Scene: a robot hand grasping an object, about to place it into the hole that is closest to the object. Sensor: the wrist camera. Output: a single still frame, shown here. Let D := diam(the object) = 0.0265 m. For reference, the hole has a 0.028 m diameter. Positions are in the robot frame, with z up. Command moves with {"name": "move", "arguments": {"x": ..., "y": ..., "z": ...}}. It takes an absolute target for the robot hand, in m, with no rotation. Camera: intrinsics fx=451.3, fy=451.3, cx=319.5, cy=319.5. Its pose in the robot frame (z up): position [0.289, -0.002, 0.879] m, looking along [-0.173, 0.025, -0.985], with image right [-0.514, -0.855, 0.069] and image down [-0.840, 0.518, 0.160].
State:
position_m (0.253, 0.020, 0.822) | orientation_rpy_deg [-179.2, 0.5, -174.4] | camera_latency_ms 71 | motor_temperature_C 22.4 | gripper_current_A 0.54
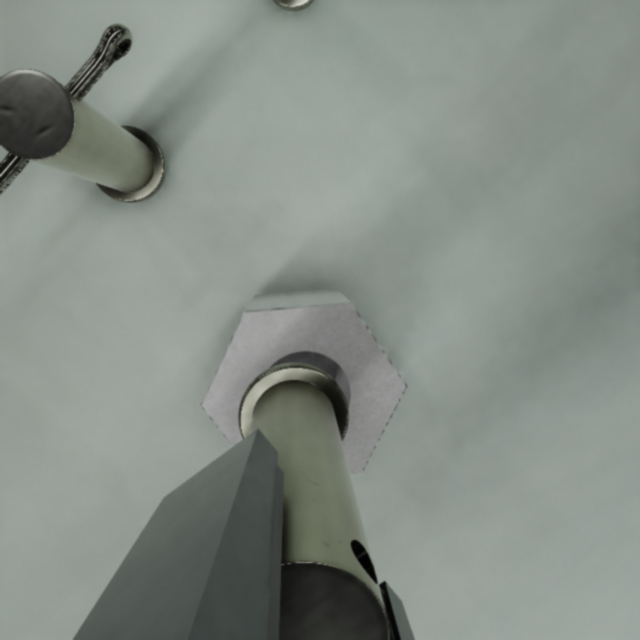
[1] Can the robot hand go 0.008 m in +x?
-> {"name": "move", "arguments": {"x": 0.261, "y": 0.020, "z": 0.822}}
